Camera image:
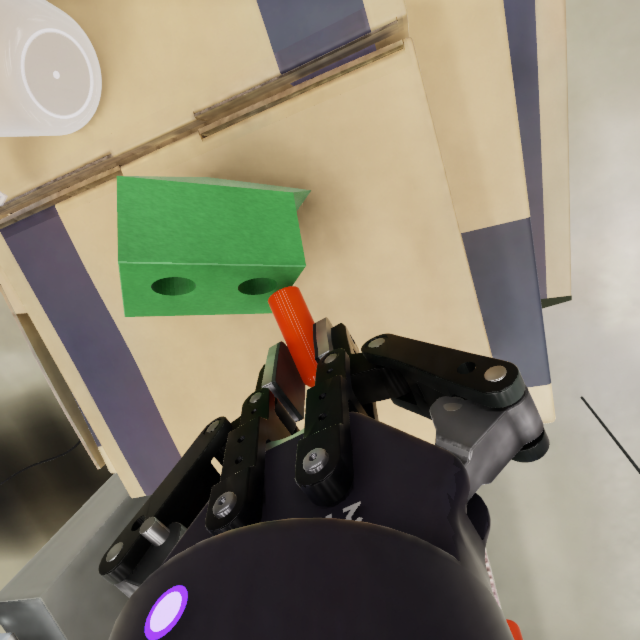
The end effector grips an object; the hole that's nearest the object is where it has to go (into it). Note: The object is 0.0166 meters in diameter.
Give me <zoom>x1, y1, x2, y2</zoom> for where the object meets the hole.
<zoom>230, 270, 370, 410</zoom>
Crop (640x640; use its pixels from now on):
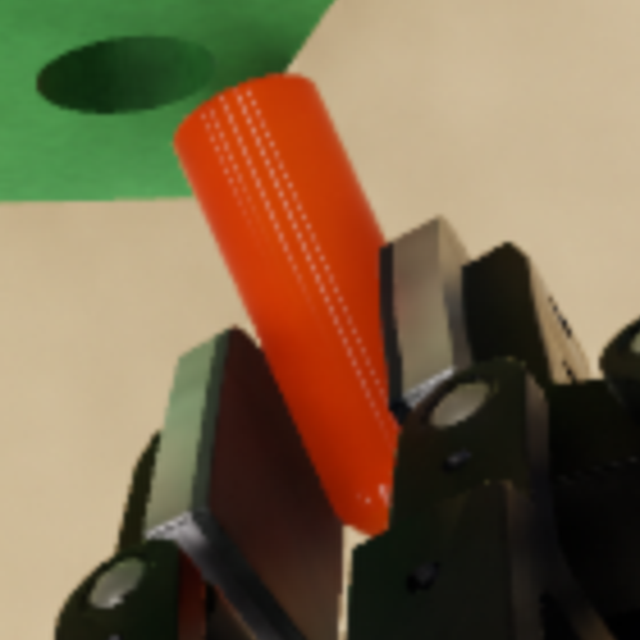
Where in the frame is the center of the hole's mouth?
[127, 76]
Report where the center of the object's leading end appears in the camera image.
[244, 114]
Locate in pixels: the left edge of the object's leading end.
[171, 142]
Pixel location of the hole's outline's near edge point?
[119, 37]
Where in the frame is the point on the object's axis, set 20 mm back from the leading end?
[317, 277]
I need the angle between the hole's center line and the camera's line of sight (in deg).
65
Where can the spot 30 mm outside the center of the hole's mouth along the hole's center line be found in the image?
[163, 343]
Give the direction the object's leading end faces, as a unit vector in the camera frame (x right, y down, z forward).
[-0.40, -0.86, 0.31]
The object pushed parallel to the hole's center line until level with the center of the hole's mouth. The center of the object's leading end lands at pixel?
[236, 62]
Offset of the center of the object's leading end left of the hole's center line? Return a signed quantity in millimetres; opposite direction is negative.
-11.7
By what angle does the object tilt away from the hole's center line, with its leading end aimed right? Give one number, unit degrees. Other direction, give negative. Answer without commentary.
-14
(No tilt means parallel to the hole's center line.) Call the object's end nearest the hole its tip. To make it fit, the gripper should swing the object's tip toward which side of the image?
Right
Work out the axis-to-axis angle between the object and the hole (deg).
14
